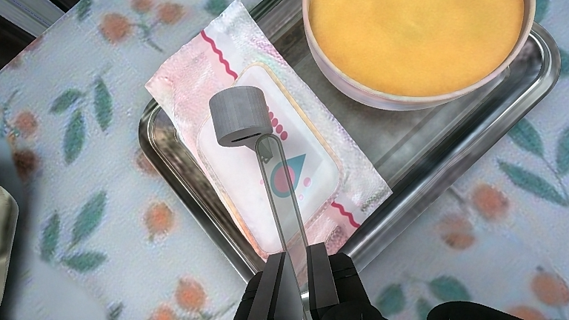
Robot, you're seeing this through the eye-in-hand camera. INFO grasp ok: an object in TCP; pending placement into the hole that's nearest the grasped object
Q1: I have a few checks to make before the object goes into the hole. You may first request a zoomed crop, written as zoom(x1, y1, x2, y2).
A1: zoom(200, 110, 330, 240)
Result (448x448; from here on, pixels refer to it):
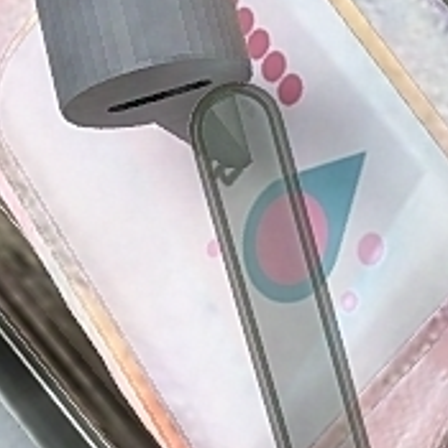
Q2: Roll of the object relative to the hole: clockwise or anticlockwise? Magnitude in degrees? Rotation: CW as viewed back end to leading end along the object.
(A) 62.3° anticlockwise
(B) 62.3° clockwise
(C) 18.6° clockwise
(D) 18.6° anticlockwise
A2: D
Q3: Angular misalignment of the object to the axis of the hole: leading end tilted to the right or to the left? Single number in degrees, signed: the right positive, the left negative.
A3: -1.4
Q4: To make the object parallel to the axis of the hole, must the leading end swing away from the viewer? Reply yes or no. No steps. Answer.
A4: yes
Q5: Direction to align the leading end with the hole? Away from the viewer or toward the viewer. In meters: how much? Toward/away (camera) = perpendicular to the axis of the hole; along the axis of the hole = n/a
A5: away, 0.001 m
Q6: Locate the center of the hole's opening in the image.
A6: [159, 96]
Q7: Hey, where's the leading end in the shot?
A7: [223, 84]
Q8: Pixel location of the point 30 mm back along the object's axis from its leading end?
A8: [300, 357]
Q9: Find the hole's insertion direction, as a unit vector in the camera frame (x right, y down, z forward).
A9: [-0.26, -0.95, 0.17]
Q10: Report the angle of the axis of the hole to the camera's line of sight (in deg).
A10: 73.0°
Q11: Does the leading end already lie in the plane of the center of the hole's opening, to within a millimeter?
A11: yes
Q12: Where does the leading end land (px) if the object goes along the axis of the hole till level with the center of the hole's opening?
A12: [222, 79]
